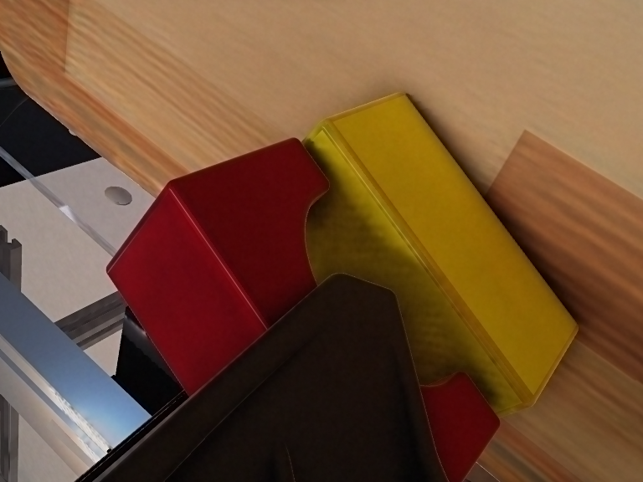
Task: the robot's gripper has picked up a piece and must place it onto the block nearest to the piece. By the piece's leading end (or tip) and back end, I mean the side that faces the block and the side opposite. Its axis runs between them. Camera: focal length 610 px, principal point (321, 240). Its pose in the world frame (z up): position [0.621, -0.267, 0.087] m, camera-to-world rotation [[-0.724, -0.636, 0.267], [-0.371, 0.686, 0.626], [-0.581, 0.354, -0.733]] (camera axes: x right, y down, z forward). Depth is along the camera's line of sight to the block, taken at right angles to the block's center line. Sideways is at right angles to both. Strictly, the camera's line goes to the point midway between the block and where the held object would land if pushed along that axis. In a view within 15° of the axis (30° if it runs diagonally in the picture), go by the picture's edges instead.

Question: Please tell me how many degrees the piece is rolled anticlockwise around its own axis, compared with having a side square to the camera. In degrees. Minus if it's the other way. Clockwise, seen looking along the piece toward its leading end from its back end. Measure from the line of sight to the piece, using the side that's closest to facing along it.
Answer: -3
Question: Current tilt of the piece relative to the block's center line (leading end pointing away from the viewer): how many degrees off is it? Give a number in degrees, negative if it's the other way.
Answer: 0
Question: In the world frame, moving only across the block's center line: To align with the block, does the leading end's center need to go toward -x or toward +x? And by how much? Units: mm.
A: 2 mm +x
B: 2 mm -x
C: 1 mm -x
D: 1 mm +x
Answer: B
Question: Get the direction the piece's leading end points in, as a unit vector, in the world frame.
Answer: [-0.02, 0.00, -1.00]
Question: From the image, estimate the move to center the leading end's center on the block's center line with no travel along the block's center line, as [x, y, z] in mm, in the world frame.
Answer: [-2.2, -5.2, 0.0]
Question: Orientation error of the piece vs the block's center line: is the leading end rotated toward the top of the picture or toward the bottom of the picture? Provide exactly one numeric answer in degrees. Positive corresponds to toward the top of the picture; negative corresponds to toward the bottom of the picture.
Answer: -1
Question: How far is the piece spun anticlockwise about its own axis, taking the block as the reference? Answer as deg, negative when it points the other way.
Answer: 0
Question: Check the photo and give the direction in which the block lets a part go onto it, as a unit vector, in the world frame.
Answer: [0.00, 0.00, -1.00]
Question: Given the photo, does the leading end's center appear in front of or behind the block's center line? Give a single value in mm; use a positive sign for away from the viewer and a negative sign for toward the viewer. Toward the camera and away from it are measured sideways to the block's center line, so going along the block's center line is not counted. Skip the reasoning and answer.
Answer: +6
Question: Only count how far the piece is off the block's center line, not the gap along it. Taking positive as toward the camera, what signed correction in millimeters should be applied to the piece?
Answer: +6 mm
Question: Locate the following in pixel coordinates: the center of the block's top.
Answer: (374, 293)
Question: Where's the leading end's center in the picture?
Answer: (349, 307)
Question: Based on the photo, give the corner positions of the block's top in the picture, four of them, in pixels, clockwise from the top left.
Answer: (321, 115), (537, 408), (419, 450), (241, 200)
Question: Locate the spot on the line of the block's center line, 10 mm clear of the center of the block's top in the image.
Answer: (344, 318)
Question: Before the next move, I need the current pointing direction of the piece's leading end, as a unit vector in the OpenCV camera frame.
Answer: [0.60, -0.35, 0.73]
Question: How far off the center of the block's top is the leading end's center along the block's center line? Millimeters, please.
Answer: 2 mm
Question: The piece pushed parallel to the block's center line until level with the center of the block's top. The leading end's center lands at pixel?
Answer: (353, 303)
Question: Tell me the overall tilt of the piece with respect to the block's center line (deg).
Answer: 1°
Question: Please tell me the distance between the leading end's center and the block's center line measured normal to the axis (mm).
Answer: 6 mm
